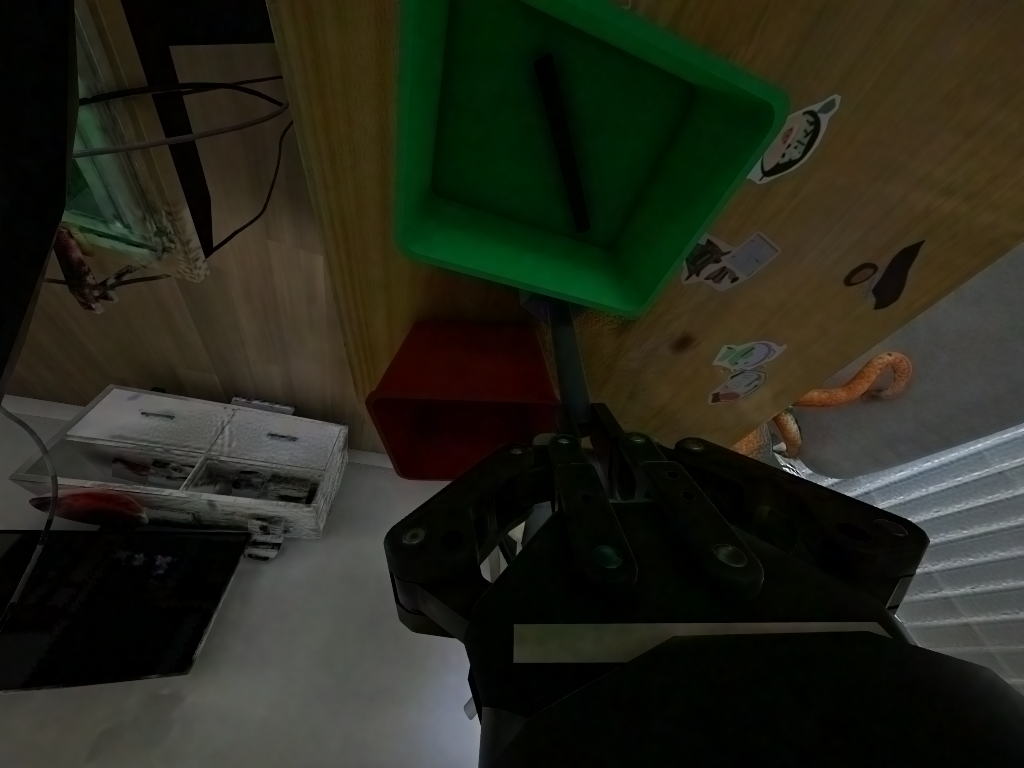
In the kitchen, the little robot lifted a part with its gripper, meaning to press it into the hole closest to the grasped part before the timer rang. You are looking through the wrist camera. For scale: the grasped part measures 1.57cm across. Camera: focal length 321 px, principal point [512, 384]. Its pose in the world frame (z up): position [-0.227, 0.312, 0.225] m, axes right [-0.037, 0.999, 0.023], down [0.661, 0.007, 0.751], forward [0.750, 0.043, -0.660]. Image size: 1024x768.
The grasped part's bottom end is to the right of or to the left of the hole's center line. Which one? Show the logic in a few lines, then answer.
Leading end at [557, 304], hole at [554, 307]
Gap along the axis ≈ 2.6 mm
Pushed straight in, it lands at [557, 301]
Its miss has a component of 3.9 px to the right
Scale that way ≈ 1.4 px/mm
Offset = 3.9 / 1.4 = 2.8 mm
Answer: Right
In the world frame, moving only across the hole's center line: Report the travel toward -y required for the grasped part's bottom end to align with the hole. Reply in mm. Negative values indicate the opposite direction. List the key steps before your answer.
Move to the right ≈ -2.8 mm, along [-0.29, 0.96, 0.00]
Move further from the camera ≈ 4.2 mm, along [0.96, 0.29, 0.00]
y: -2.8 × 0.96 + 4.2 × 0.29 = -1.5 mm
Answer: 1.5
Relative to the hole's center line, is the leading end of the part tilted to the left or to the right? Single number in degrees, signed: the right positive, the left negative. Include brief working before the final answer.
Leading end at [557, 304]
50 mm back along its center line: [566, 353]
If it were straight, that would be at [567, 352]
The difference has a component of 0.9 px to the left
At about 1.66 px/mm, that's 0.9 / 1.66 = 0.5 mm
Its tail end leans asin(0.5 / 50) = 1° that way, so its leading end points to the right
Answer: 1
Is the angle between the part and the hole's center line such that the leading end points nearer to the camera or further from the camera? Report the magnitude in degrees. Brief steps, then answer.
If it were straight, the part would be seen about 36° from end-on
It's seen about 37° from end-on
Its tail end leans 37 - 36 = 1° further from the camera, so its leading end points nearer to the camera
Answer: Nearer, 1 deg
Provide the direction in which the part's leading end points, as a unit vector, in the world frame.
[-0.03, 0.00, -1.00]
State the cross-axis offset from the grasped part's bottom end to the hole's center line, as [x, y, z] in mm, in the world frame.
[4.8, -1.4, 0.0]
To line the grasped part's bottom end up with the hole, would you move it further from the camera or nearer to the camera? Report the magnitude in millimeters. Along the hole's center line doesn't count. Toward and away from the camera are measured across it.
Further, 4.2 mm
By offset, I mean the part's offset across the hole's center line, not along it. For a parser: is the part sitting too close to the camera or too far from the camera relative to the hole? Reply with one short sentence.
It is too close to the camera.
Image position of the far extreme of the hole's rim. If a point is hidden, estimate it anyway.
[556, 318]
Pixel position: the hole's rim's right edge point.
[567, 304]
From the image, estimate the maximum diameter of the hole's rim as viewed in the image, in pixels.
28 px
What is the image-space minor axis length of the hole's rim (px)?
22 px
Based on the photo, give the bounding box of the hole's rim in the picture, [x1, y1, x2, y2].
[541, 295, 568, 318]
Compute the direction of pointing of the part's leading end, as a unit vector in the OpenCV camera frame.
[-0.02, -0.77, 0.64]
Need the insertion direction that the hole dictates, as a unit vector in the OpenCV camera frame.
[-0.02, -0.75, 0.66]
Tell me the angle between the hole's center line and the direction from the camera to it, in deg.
36 deg
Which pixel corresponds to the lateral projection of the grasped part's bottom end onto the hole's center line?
[554, 309]
